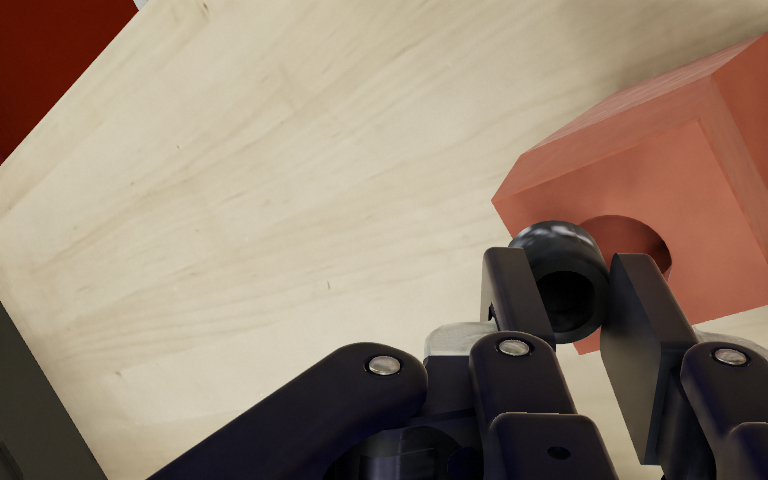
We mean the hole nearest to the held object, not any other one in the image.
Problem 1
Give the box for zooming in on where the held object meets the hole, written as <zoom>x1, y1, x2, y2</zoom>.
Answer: <zoom>410, 50, 740, 380</zoom>
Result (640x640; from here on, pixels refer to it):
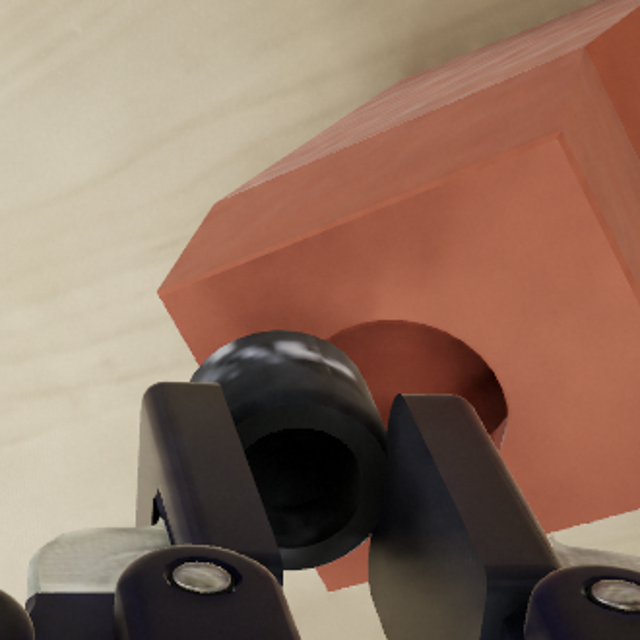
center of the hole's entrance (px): [398, 413]
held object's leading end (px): [273, 418]
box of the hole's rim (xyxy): [293, 319, 508, 501]
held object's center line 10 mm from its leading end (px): [285, 459]
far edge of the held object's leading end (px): [247, 501]
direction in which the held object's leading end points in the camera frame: [0.05, -0.39, 0.92]

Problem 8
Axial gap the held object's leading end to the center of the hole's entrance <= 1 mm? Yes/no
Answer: no
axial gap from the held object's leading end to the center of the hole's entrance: 0.0134 m
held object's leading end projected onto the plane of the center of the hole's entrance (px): [301, 359]

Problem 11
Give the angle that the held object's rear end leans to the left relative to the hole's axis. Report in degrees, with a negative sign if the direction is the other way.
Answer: -17.0

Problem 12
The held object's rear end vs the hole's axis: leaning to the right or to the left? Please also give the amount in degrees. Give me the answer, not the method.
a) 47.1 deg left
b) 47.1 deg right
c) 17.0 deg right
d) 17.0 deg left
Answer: c

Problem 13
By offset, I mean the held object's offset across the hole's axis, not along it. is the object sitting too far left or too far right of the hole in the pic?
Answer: too far left

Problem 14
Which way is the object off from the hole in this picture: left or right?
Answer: left

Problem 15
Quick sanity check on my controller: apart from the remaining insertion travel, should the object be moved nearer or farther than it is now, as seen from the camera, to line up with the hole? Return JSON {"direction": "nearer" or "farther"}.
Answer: {"direction": "farther"}

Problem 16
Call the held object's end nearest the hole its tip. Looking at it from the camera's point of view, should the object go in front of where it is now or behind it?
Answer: behind

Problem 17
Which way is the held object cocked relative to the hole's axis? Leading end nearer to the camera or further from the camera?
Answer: further

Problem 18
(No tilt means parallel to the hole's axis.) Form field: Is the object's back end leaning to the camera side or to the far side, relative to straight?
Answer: The back end leans 12.3° to the camera side.
